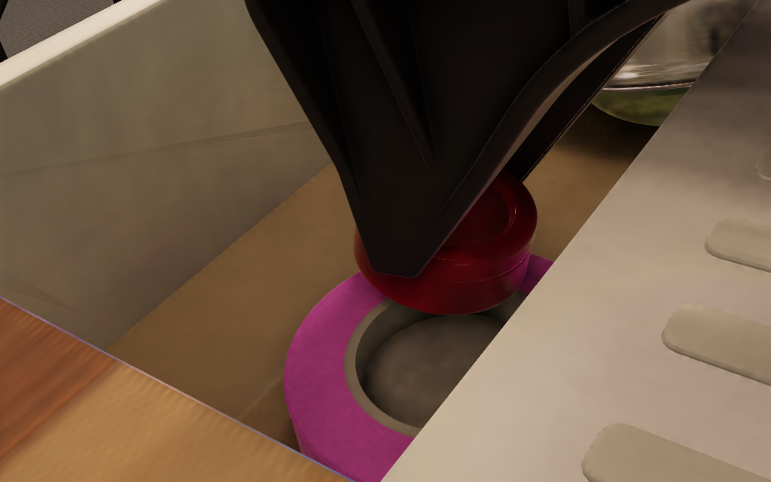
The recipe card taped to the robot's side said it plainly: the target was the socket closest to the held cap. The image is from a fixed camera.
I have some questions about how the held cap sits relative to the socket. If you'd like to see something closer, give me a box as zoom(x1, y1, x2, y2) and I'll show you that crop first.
zoom(250, 12, 720, 482)
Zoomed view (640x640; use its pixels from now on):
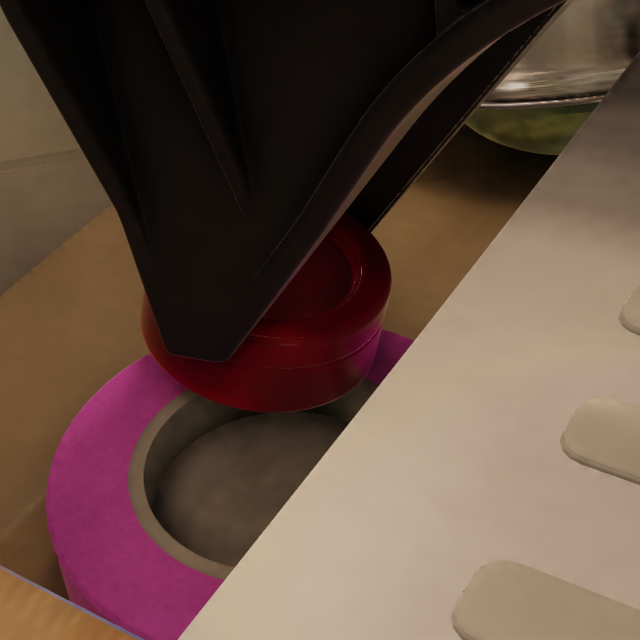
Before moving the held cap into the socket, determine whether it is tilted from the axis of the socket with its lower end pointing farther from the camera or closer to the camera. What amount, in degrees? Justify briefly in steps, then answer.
Lower end at (258, 326)
10 mm back along its center line: (265, 286)
If it were straight, that would be at (253, 283)
The difference has a component of 2.6 px closer to the camera
At about 3.3 px/mm, that's 2.6 / 3.3 = 0.8 mm
Its top leans asin(0.8 / 10) = 5° that way, so its lower end points farther from the camera
Answer: 5° farther
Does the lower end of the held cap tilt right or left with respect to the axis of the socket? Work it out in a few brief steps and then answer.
Lower end at (258, 326)
10 mm back along its center line: (265, 286)
If it were straight, that would be at (253, 283)
The difference has a component of 11.8 px right
At about 5.49 px/mm, that's 11.8 / 5.49 = 2.1 mm
Its top leans asin(2.1 / 10) = 12° that way, so its lower end points left
Answer: left
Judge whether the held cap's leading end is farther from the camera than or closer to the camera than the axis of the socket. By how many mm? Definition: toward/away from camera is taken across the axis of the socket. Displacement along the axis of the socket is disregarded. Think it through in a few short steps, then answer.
Lower end at (258, 326), socket at (277, 462)
Gap along the axis ≈ 5.4 mm
Pushed straight in, it lands at (260, 347)
Its miss has a component of 115.7 px farther from the camera
Scale that way ≈ 3.79 px/mm
Offset = 115.7 / 3.79 = 30.5 mm
Answer: 30.5 mm farther
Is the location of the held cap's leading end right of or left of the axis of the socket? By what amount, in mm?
0.7 mm left
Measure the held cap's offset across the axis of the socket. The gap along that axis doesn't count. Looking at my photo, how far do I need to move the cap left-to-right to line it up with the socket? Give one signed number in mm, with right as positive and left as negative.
+0.7 mm
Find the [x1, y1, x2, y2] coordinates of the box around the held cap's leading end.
[140, 250, 376, 414]
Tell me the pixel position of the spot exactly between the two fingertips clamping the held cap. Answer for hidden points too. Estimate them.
(271, 296)
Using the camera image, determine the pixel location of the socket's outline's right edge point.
(414, 448)
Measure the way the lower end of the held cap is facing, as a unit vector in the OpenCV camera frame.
[-0.09, 0.73, 0.67]
